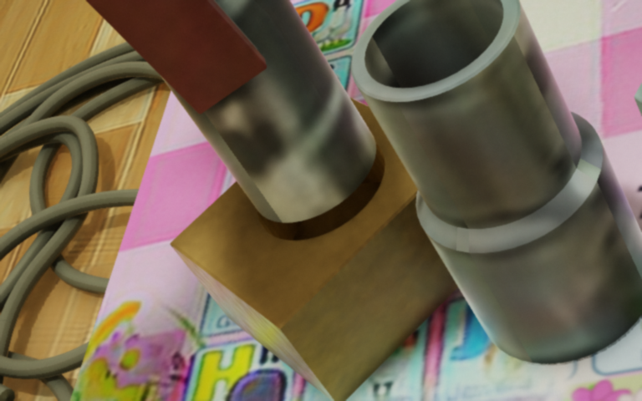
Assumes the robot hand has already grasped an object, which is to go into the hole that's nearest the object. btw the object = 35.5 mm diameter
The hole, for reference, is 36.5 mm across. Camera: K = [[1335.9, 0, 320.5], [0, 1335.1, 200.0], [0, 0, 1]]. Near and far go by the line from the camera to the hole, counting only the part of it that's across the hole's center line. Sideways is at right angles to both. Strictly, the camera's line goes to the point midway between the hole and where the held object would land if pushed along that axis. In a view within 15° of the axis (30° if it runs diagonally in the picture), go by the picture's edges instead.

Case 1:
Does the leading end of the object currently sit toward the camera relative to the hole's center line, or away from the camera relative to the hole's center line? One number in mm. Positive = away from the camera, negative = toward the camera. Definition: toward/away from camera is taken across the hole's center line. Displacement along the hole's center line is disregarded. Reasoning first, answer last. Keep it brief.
Bottom at (314, 171), hole at (320, 185)
Gap along the axis ≈ 2.6 mm
Pushed straight in, it lands at (318, 177)
Its miss has a component of 7.8 px away from the camera
Scale that way ≈ 2.36 px/mm
Offset = 7.8 / 2.36 = 3.3 mm
So: 3.3
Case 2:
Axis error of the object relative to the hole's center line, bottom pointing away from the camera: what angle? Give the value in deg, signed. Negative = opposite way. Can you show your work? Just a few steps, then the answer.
If it were straight, the object would be seen about 53° from end-on
It's seen about 55° from end-on
Its top leans 55 - 53 = 2° away from the camera, so its bottom points toward the camera
So: -2
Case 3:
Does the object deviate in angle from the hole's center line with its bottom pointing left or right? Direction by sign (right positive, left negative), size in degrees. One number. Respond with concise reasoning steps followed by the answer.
Bottom at (314, 171)
30 mm back along its center line: (258, 88)
If it were straight, that would be at (260, 89)
The difference has a component of 0.9 px left
At about 4.07 px/mm, that's 0.9 / 4.07 = 0.2 mm
Its top leans asin(0.2 / 30) = 0° that way
So: 0
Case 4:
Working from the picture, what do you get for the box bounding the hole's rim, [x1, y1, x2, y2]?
[257, 134, 385, 240]
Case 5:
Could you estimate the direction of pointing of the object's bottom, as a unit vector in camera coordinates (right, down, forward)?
[0.45, 0.67, 0.59]
